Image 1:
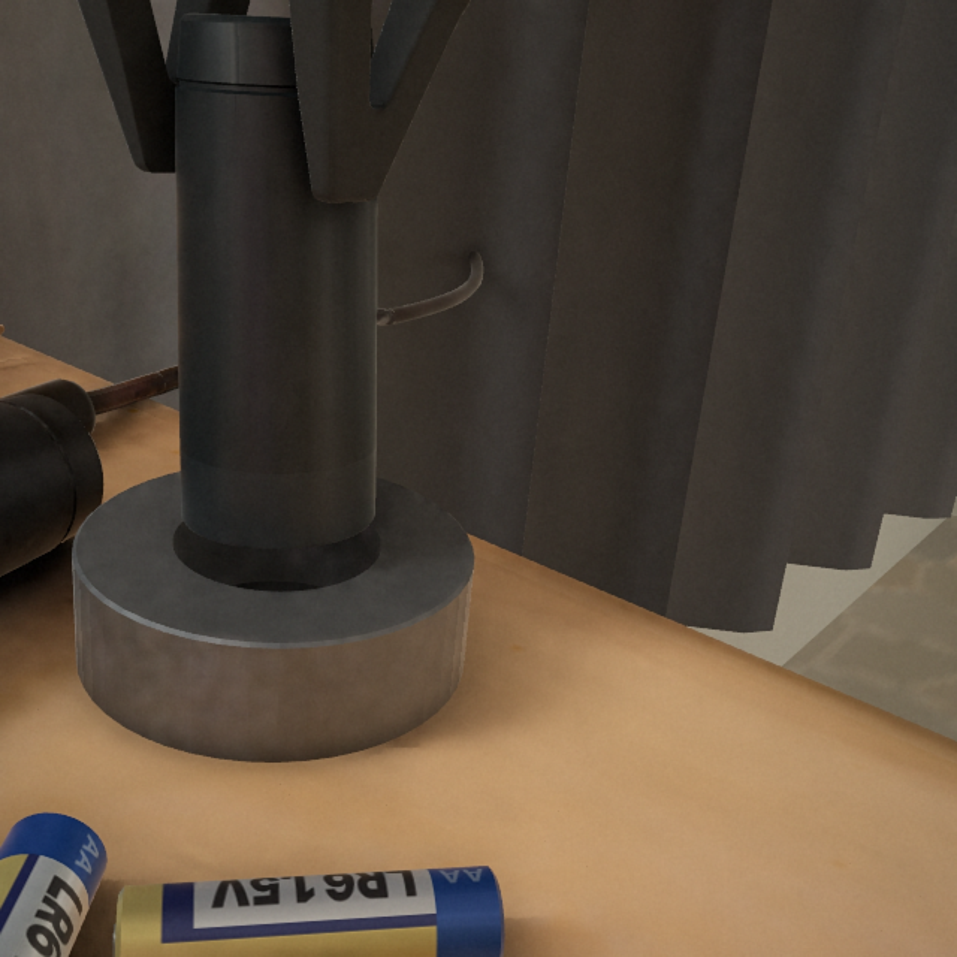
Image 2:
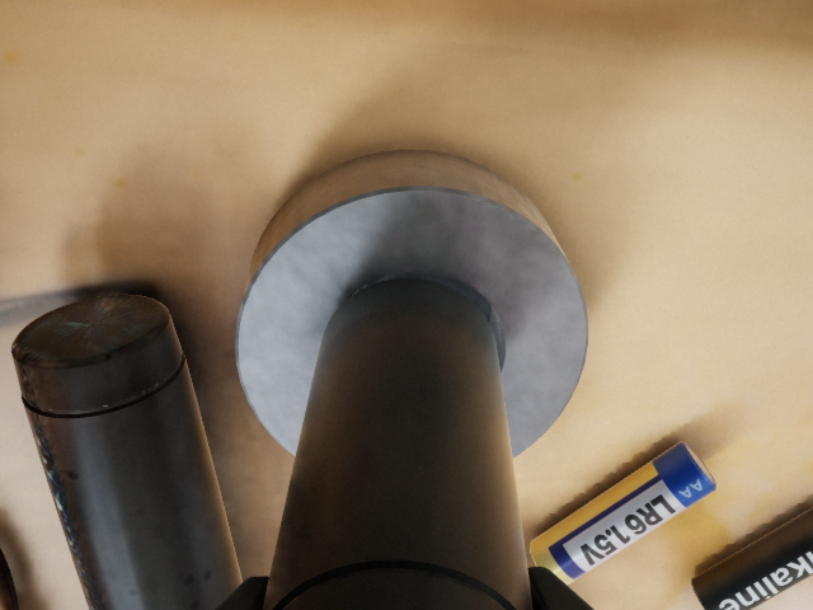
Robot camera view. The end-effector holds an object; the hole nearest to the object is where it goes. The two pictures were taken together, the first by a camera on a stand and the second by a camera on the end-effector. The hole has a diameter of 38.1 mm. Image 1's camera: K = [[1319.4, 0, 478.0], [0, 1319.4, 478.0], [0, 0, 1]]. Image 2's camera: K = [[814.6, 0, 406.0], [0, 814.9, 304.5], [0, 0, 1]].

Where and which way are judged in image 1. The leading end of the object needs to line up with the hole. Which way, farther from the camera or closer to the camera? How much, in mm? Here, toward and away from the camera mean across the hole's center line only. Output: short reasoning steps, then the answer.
Image 1: leading end at x=279, y=514, hole at x=278, y=540
Image 2: leading end at x=408, y=358, hole at x=414, y=354
Let g be the gap along the axis, d the offset away from image 1's camera, and s the offset to the right in image 1
s ≈ 0.0 mm
In image 1 it looks 4.9 mm out along the axis: 0.89 g + 0.46 d = 4.9
In image 2 it looks 0.5 mm out along the axis: 0.53 g - 0.73 d - 0.43 s = 0.5
Solving: g = 4.3 mm, d = 2.4 mm
=> 2.4 mm closer
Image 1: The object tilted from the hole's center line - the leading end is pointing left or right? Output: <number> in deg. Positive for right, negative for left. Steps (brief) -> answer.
Leading end at x=279, y=514
50 mm back along its center line: x=277, y=243
If it were straight, that would be at x=288, y=249
The difference has a component of 10.5 px left
At about 5.91 px/mm, that's 10.5 / 5.91 = 1.8 mm
Its rear end leans asin(1.8 / 50) = 2° that way, so its leading end points right
=> 2
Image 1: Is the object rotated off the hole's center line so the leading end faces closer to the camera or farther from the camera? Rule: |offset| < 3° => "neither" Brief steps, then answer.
If it were straight, the object would be seen about 64° from end-on
It's seen about 69° from end-on
Its rear end leans 69 - 64 = 5° farther from the camera, so its leading end points closer to the camera
=> closer
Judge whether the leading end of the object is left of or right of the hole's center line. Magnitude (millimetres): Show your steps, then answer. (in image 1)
Leading end at x=279, y=514, hole at x=278, y=540
Gap along the axis ≈ 4.3 mm
Pushed straight in, it lands at x=278, y=534
Its miss has a component of 0.2 px right
Scale that way ≈ 5.45 px/mm
Offset = 0.2 / 5.45 = 0.0 mm
=> 0.0 mm
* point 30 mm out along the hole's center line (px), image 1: x=283, y=388
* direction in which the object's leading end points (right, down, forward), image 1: [-0.04, 0.95, 0.32]
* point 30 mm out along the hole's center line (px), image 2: x=427, y=445
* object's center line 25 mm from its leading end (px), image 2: x=405, y=428
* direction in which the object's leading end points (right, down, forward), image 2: [0.02, -0.42, 0.91]
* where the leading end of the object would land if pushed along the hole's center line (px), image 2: x=407, y=347
